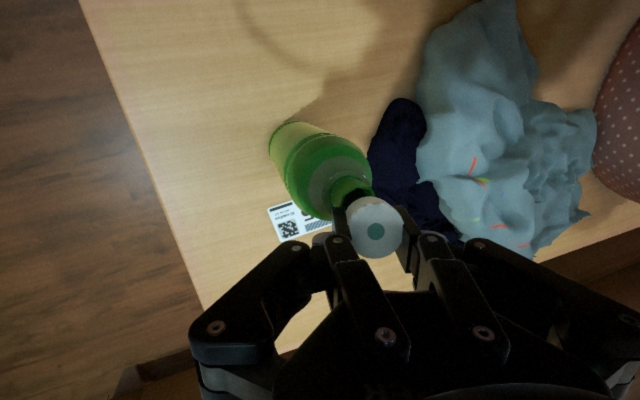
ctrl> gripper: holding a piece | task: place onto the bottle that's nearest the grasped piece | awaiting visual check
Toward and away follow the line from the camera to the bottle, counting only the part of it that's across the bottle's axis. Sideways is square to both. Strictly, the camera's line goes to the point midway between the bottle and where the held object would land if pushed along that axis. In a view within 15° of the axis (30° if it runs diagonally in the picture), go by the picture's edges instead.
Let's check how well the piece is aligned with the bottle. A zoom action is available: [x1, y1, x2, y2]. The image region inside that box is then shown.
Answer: [310, 160, 420, 270]
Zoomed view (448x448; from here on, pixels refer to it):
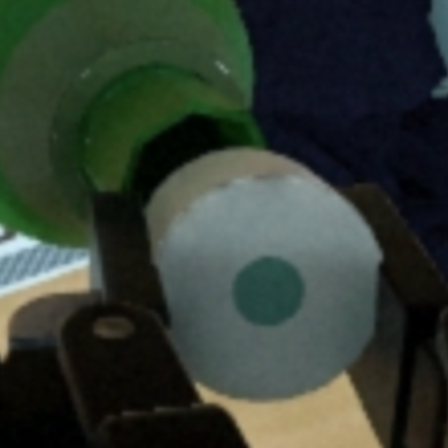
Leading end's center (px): [238, 250]
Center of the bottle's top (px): [197, 182]
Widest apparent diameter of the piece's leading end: 212 px
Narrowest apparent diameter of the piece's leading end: 201 px
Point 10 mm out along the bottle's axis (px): [225, 207]
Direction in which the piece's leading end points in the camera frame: [-0.02, -0.18, 0.98]
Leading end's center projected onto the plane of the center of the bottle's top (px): [218, 231]
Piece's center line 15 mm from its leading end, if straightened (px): [286, 295]
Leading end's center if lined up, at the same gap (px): [217, 200]

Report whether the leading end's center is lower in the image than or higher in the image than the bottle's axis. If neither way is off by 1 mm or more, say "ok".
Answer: Lower

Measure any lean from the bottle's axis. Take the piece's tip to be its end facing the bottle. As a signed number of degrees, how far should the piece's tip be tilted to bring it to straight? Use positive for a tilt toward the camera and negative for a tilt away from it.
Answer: +17°

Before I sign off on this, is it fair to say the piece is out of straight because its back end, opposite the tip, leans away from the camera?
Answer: No

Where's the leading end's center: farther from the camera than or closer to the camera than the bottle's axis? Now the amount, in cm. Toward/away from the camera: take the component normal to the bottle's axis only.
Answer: 0.84 cm farther
